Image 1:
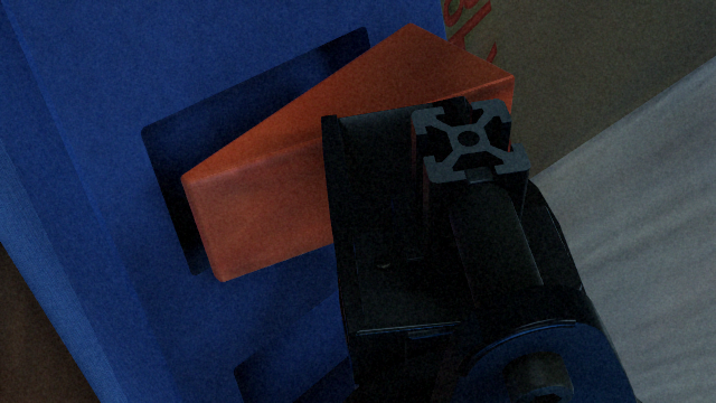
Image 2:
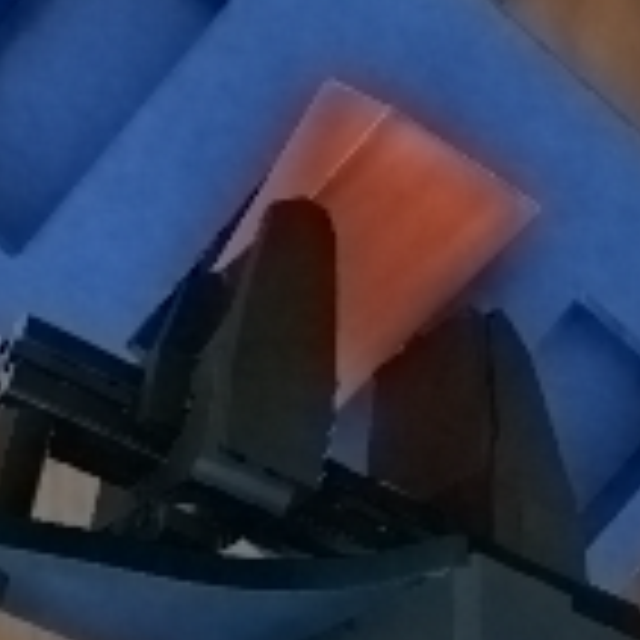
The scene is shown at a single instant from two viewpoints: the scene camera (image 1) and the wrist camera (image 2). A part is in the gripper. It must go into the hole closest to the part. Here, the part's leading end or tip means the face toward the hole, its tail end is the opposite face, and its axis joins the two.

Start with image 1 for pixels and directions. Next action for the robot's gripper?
Tilt the part's tail end 20.4° up in the image and 10.1° toward the camera, pivoting on its leading end. Roll it 10.1° clockwise, as seen from its tail end. Then slide it straight in.
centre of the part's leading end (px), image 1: (312, 147)
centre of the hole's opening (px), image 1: (285, 142)
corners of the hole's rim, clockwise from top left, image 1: (136, 130), (365, 25), (393, 150), (193, 277)
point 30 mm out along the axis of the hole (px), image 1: (391, 160)
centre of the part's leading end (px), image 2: (303, 276)
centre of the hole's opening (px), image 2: (300, 275)
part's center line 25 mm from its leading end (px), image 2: (355, 329)
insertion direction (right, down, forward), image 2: [-0.02, -0.08, 1.00]
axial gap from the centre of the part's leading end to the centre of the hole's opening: 8.2 mm
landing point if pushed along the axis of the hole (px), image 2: (302, 275)
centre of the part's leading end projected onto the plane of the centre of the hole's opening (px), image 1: (286, 142)

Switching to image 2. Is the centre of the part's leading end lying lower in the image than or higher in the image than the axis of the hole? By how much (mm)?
higher, 0.1 mm

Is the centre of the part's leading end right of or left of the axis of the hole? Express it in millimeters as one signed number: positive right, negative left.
0.3
